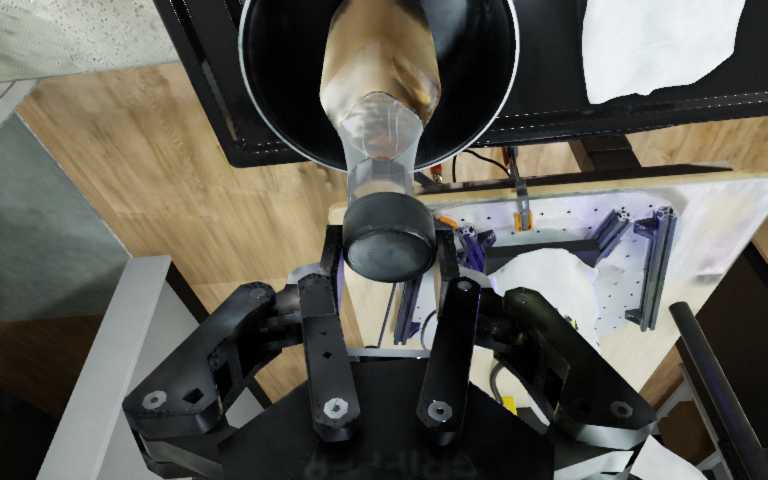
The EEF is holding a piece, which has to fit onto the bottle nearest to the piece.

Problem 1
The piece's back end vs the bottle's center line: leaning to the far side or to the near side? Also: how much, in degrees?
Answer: Far side, 1 degree
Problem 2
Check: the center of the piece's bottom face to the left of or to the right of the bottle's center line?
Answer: Right
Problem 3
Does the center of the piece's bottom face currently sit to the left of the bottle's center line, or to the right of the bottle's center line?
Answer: Right
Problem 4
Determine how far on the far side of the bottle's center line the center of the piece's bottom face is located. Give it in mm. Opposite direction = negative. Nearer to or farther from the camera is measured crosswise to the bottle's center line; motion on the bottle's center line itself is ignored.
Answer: -20.1
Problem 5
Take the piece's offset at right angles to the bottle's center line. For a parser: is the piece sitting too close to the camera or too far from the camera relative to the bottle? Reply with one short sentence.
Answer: It is too close to the camera.
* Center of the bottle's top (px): (380, 203)
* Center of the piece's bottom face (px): (388, 222)
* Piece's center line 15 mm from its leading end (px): (389, 249)
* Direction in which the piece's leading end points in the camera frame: [-0.01, -0.76, 0.64]
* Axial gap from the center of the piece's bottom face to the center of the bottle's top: 32.2 mm
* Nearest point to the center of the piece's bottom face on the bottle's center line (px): (380, 252)
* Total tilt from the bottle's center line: 1 degree
